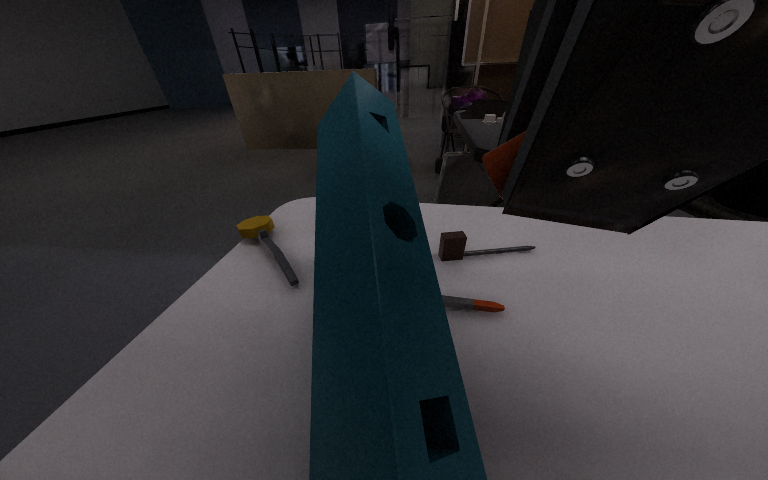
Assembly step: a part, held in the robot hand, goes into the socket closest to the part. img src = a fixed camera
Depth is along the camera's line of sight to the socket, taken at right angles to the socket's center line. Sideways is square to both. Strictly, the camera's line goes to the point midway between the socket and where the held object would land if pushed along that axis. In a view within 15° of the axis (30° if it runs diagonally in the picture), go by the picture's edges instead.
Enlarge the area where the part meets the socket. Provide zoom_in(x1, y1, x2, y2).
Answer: zoom_in(340, 110, 540, 310)
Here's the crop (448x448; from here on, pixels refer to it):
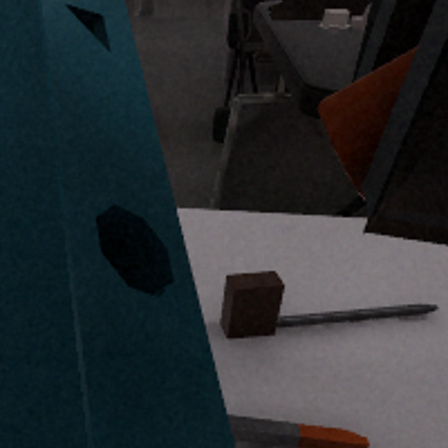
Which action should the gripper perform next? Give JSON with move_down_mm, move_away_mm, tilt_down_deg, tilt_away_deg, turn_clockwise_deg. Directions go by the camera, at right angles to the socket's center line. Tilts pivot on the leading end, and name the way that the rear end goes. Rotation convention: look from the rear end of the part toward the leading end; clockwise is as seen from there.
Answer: {"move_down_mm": -4.9, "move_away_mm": -2.1, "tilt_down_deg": -8, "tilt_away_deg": -6, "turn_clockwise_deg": 0}
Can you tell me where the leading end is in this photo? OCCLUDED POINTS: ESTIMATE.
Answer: [341, 151]
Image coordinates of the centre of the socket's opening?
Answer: [136, 249]
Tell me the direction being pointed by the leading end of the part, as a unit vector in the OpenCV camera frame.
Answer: [-0.77, 0.38, 0.52]
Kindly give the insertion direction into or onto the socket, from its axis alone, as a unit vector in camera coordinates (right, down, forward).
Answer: [-0.64, 0.46, 0.61]
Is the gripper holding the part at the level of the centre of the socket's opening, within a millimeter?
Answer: No
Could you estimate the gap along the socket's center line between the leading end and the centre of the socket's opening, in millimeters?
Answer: 29
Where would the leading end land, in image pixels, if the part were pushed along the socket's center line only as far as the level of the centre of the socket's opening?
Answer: [162, 273]
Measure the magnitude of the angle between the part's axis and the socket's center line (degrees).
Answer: 10.2
